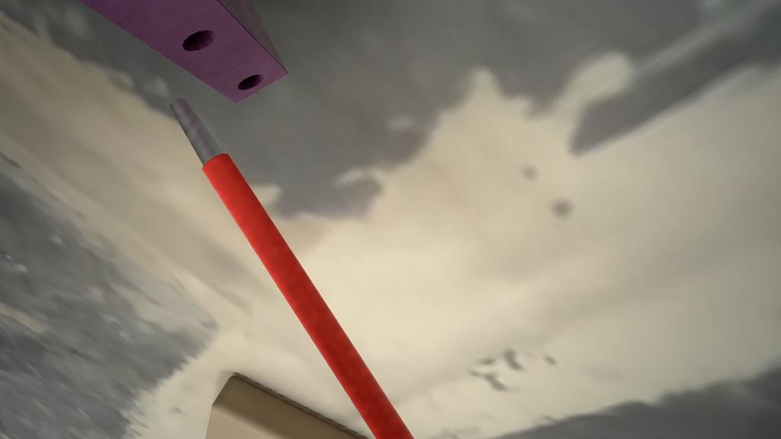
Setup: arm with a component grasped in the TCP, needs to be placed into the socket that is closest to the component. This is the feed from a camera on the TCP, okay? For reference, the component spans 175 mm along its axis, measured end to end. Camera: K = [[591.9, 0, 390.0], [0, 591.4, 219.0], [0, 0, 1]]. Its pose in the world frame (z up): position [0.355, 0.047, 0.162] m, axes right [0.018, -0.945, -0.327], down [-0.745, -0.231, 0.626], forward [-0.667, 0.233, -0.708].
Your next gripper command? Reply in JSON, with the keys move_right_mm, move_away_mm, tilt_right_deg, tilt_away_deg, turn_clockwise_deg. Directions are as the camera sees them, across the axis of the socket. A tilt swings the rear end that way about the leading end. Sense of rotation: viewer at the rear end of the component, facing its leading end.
{"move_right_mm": 9.5, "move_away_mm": 3.9, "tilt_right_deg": -6, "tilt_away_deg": 1, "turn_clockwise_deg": 0}
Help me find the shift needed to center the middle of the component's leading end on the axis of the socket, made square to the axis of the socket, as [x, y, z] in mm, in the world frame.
[-0.9, -5.3, -8.8]
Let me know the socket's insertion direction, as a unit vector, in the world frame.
[0.58, 0.67, -0.46]
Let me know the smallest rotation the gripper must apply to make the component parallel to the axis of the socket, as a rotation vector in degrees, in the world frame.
[-4, 1, -4]
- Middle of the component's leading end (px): (177, 103)
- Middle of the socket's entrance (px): (199, 40)
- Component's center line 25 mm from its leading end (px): (245, 208)
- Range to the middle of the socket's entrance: 13.4 cm
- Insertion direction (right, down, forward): [-0.47, -0.88, 0.09]
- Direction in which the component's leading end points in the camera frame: [-0.56, -0.83, 0.09]
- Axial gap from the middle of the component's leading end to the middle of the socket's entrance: 12.1 mm
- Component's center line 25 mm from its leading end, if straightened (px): (233, 214)
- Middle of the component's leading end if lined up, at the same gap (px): (225, 90)
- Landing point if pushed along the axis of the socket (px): (150, 50)
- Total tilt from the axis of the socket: 6 degrees
